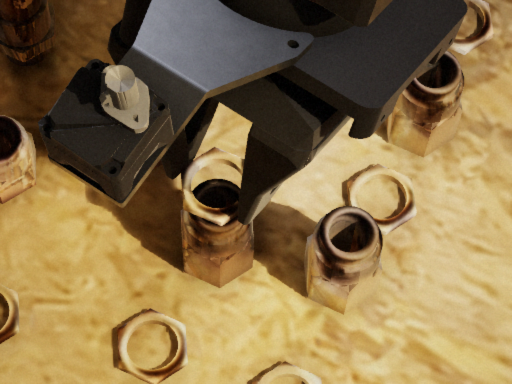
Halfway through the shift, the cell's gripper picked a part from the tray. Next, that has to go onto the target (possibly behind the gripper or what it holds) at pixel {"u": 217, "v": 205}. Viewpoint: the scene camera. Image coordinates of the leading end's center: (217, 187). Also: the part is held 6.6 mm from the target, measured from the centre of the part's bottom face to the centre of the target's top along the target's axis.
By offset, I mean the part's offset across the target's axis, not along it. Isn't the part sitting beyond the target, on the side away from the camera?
Yes

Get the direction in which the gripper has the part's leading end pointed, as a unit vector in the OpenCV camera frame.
[-0.01, 0.41, 0.91]

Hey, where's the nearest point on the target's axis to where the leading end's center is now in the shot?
(217, 197)

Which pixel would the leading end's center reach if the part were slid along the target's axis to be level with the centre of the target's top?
(217, 195)

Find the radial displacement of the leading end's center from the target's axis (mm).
4 mm
